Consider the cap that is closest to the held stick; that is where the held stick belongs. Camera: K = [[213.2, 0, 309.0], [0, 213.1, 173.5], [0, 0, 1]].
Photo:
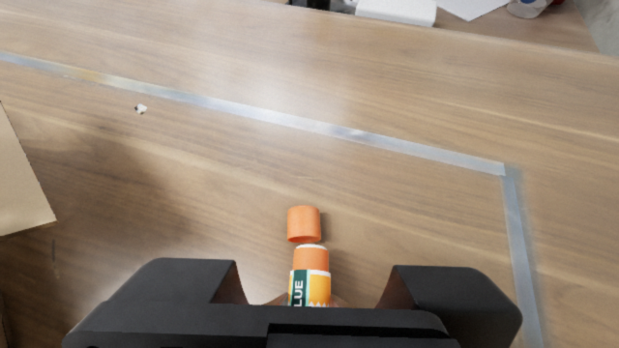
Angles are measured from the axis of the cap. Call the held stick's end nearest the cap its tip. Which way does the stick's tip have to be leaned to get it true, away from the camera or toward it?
Toward
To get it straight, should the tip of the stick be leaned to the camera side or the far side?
Lean it 4.9° to the camera side.
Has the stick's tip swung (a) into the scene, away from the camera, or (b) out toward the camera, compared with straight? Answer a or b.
a
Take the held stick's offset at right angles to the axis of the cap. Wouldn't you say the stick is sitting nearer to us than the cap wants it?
Yes
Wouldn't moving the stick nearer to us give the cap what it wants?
No
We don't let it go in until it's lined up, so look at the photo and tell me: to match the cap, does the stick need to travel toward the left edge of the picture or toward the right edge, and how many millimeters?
Toward the left edge, 5.3 mm
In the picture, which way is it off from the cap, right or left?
right
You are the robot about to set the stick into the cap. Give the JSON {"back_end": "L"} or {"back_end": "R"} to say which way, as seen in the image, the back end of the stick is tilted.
{"back_end": "L"}
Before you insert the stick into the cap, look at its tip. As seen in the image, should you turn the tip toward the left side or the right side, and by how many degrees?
The left side, 4.7 degrees
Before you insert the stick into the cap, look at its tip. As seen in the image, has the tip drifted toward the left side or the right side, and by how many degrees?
The right side, 4.7 degrees
